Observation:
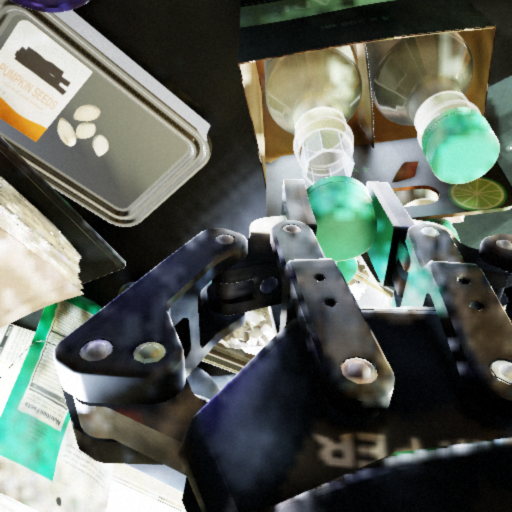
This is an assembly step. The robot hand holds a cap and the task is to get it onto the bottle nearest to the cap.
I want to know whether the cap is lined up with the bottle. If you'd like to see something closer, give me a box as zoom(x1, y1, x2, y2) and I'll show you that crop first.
zoom(250, 120, 410, 280)
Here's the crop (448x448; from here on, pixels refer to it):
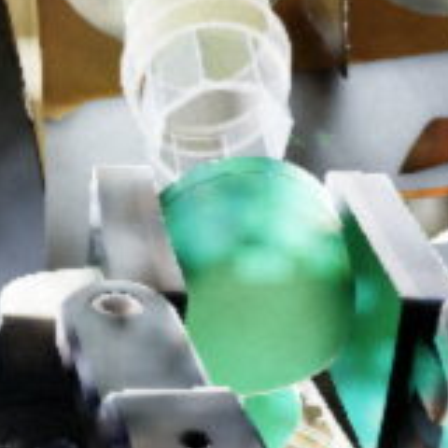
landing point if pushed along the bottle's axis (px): [216, 127]
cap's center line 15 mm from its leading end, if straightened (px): [251, 312]
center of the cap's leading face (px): [236, 234]
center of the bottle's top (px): [219, 140]

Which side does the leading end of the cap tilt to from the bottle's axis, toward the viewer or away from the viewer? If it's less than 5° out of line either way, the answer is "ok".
ok

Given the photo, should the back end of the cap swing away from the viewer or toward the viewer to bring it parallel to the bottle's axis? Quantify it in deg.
toward, 1°
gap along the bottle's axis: 24.0 mm
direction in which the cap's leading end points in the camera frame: [0.00, -0.72, 0.69]
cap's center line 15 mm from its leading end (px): [251, 314]
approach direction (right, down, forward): [0.00, -0.71, 0.70]
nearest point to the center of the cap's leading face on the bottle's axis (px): [239, 247]

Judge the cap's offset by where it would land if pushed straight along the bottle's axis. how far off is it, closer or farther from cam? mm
closer, 2.3 mm

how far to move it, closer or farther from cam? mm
farther, 2.3 mm
